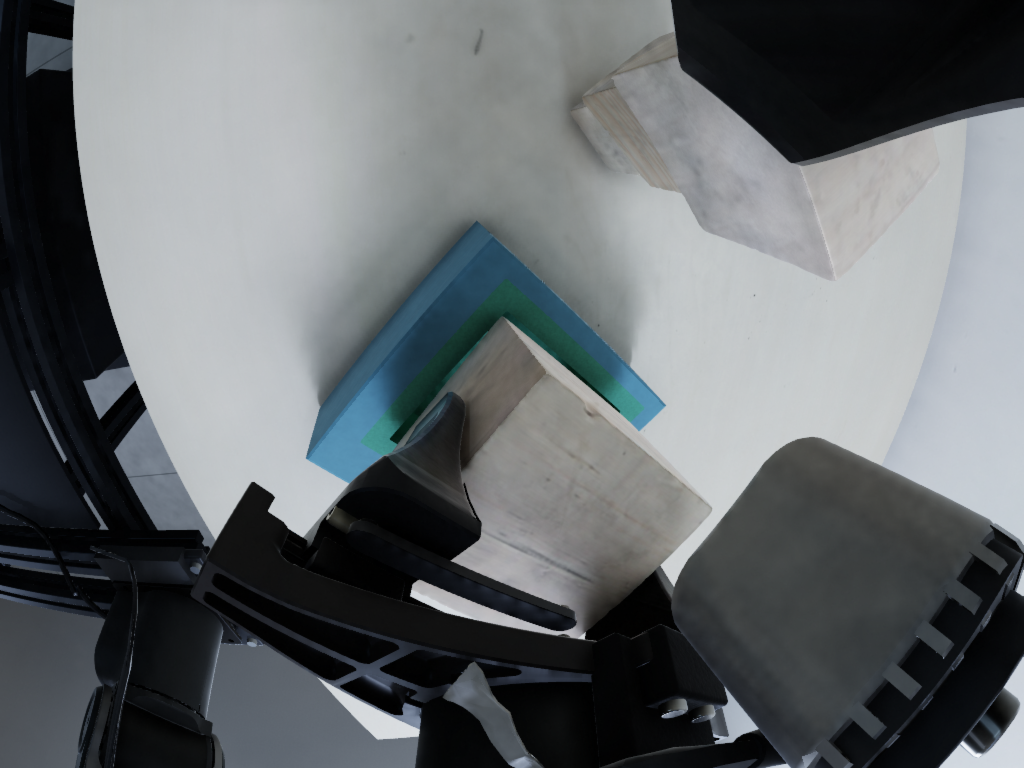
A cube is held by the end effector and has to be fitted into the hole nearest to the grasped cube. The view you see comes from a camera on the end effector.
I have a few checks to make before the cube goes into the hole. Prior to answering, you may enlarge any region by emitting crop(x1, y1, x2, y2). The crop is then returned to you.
crop(260, 180, 730, 650)
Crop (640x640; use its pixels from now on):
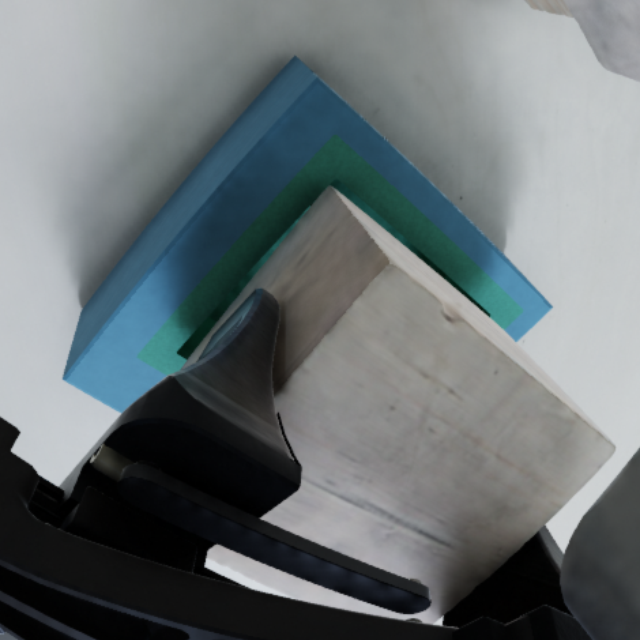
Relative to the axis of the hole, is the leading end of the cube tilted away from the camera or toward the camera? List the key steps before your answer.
If it were straight, the cube would be seen about 37° from end-on
It's seen about 27° from end-on
Its rear end leans 37 - 27 = 10° toward the camera, so its leading end points away from the camera
=> away
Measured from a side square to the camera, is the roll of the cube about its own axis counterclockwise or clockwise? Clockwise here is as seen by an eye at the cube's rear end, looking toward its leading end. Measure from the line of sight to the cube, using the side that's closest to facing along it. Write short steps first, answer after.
Across its leading end, its midline runs from [272, 429] to [421, 259]
Square to the camera, that would run from [236, 389] to [452, 306]
So it's rolled about 30° counterclockwise
=> counterclockwise
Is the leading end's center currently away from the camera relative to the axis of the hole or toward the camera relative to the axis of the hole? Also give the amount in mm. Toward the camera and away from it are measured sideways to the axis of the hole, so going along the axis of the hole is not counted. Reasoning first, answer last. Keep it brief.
Leading end at [344, 348], hole at [340, 334]
Gap along the axis ≈ 10.0 mm
Pushed straight in, it lands at [338, 332]
Its miss has a component of 2.4 px toward the camera
Scale that way ≈ 2.33 px/mm
Offset = 2.4 / 2.33 = 1.0 mm
=> toward, 1.0 mm
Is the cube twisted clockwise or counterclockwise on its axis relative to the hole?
counterclockwise
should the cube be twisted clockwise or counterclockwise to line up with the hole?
clockwise
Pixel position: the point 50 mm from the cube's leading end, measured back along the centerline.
[376, 429]
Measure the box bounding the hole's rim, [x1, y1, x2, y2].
[175, 177, 491, 450]
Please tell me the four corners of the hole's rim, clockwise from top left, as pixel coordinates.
[336, 177], [491, 314], [343, 450], [175, 352]
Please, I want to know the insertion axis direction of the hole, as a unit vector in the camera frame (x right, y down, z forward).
[-0.21, -0.47, 0.86]
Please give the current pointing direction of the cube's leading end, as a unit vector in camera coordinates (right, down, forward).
[-0.16, -0.32, 0.93]
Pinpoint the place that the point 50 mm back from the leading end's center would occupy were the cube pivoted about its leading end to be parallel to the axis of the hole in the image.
[383, 453]
